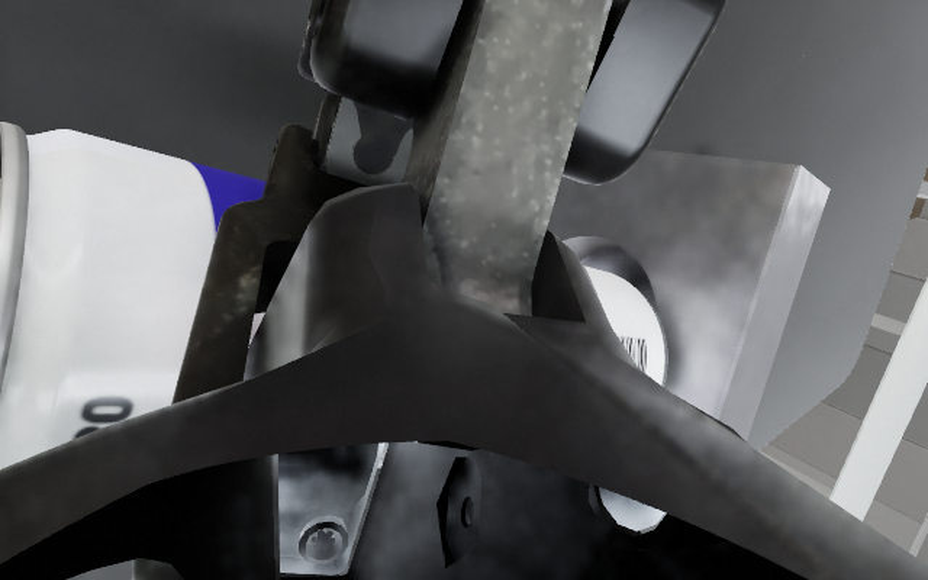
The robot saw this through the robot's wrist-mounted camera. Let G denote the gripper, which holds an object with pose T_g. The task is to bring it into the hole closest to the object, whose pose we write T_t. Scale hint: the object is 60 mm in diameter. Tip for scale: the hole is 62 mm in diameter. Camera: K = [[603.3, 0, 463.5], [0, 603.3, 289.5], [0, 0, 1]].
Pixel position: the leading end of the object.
(590, 357)
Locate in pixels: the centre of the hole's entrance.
(577, 321)
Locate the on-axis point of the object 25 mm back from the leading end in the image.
(545, 353)
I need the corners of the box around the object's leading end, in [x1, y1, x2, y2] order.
[526, 275, 668, 444]
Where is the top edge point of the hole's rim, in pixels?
(584, 236)
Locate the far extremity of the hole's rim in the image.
(511, 316)
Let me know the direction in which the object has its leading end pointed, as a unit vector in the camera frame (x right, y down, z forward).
[0.72, 0.13, 0.68]
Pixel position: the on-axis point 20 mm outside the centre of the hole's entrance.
(542, 316)
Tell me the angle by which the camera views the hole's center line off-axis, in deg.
35
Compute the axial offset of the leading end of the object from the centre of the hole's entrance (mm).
2.7
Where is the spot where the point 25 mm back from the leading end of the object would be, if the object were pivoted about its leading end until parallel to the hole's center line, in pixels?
(546, 355)
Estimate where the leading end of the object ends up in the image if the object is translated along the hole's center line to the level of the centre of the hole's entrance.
(594, 358)
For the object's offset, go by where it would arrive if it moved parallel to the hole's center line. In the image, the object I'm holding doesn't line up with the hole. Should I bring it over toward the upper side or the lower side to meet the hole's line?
upper
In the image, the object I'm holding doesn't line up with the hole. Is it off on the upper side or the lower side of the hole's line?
lower
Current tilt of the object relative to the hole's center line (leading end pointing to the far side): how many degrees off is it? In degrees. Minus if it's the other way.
-1
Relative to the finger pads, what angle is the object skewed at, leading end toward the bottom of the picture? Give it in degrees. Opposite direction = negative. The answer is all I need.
1
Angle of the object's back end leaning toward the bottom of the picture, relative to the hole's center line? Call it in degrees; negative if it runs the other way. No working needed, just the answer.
-1
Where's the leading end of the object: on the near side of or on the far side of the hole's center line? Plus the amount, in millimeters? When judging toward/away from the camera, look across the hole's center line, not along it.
8.6 mm to the near side
